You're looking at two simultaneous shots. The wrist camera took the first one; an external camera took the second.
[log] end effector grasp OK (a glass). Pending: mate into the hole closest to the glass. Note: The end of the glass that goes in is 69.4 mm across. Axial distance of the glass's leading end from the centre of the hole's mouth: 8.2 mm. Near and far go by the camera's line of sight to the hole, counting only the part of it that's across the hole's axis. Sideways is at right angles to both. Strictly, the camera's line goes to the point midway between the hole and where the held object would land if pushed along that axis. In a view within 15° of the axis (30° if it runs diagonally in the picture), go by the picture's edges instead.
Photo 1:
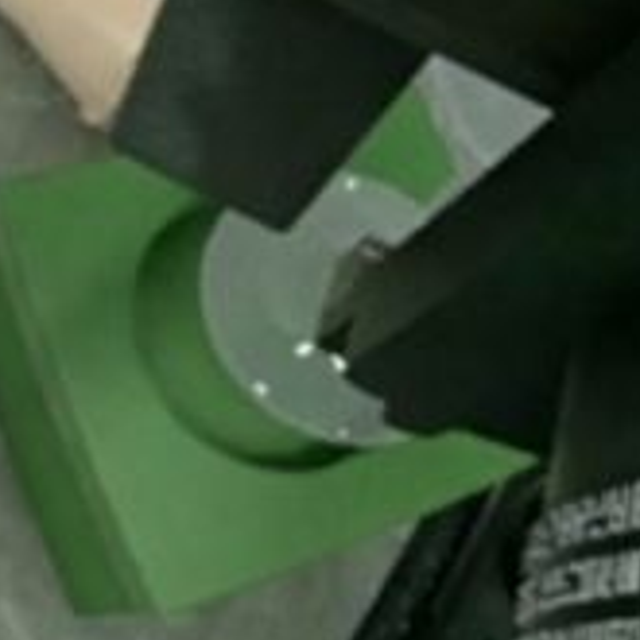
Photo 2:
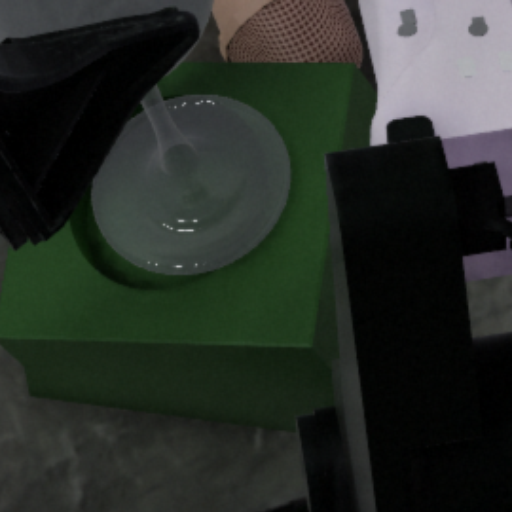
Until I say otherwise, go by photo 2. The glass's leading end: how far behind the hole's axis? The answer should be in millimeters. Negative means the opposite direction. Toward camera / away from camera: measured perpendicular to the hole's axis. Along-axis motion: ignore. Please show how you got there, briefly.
Photo 2: leading end at [192, 187], hole at [167, 191]
Photo 1: leading end at [344, 306], hole at [284, 322]
Let g be the gap along the axis, d the offset away from photo 2's camera, and s the offset to the right in photo 2
s ≈ 7.5 mm
In photo 2 it looks -4.6 mm out along the axis: 0.51 g + 0.86 d = -4.6
In photo 1 it looks 13.9 mm out along the axis: 0.34 g - 0.51 d + 0.79 s = 13.9
Solving: g = 8.2 mm, d = -10.2 mm
Answer: -10.2

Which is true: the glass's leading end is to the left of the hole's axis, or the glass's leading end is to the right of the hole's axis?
right

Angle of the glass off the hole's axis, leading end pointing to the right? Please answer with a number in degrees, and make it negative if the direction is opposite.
-9

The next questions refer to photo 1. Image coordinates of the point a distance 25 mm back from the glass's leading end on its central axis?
[384, 268]

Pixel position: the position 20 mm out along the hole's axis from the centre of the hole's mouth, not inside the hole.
[309, 306]

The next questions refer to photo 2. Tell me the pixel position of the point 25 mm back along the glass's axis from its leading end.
[175, 151]

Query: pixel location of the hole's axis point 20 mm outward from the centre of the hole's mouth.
[147, 169]

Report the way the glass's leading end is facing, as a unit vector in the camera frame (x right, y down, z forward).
[0.17, 0.45, 0.88]

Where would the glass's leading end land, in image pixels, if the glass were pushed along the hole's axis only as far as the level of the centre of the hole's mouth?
[200, 196]

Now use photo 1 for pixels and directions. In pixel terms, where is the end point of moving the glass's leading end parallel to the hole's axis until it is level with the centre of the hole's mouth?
[333, 313]

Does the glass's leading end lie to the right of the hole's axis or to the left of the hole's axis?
right
